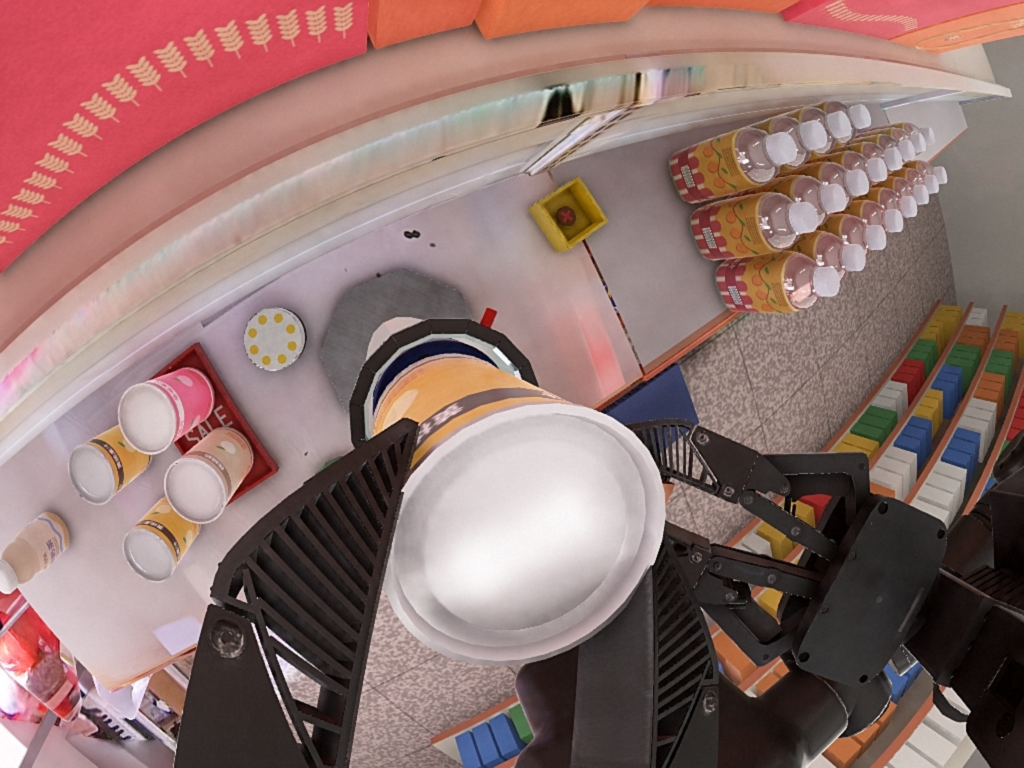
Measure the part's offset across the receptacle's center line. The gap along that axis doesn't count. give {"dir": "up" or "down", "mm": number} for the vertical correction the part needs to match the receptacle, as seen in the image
{"dir": "up", "mm": 4.7}
